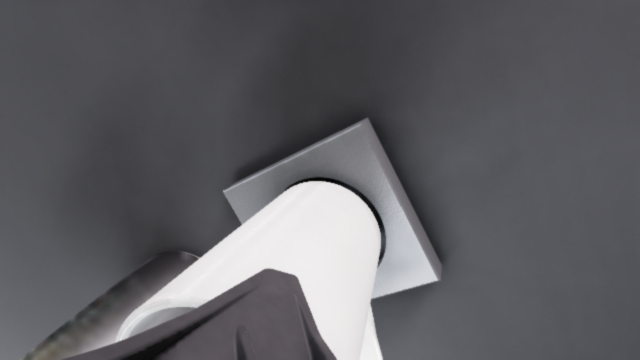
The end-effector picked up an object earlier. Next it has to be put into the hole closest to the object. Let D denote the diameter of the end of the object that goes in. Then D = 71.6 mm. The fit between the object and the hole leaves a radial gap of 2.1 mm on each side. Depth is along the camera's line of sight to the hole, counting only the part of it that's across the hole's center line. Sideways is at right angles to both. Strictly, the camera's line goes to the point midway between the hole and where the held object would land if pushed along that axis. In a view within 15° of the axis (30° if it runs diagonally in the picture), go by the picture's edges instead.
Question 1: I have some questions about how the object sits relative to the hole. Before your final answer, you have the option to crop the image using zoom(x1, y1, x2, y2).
zoom(210, 100, 450, 340)
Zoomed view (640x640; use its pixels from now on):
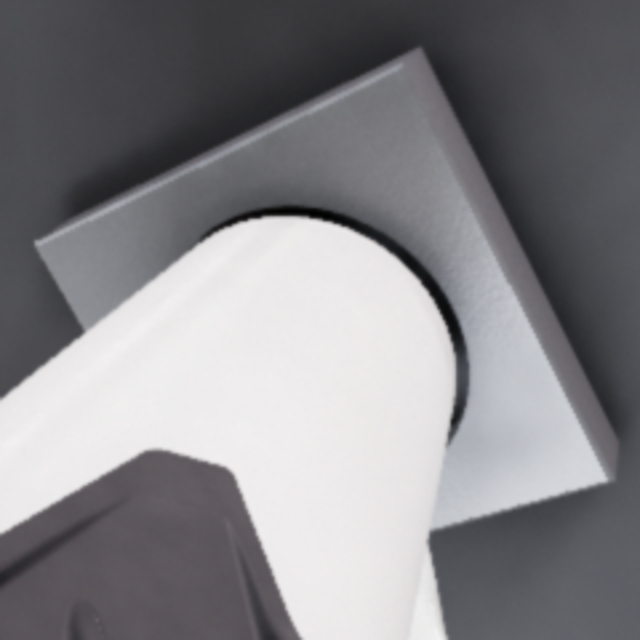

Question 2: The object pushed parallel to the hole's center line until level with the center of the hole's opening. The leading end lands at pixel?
(310, 346)

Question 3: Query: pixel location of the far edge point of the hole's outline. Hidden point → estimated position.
(235, 467)

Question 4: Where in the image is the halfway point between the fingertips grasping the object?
(164, 492)

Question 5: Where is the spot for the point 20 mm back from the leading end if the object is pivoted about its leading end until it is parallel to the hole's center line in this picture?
(275, 398)

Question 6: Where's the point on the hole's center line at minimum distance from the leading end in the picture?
(300, 369)

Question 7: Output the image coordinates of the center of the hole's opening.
(307, 359)

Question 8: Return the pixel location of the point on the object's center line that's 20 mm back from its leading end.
(277, 400)

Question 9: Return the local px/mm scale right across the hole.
4.3

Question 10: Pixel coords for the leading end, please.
(303, 356)

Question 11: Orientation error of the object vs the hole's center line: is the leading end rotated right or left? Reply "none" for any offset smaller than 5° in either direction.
none

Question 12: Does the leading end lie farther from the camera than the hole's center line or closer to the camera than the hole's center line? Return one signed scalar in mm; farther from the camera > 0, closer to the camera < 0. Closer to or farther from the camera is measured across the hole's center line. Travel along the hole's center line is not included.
-3.4

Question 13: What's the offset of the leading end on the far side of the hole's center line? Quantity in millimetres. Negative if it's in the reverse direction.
-3.4

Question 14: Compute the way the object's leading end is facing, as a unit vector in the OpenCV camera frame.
[0.29, -0.34, 0.89]

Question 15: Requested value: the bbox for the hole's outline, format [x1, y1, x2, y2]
[158, 207, 468, 500]
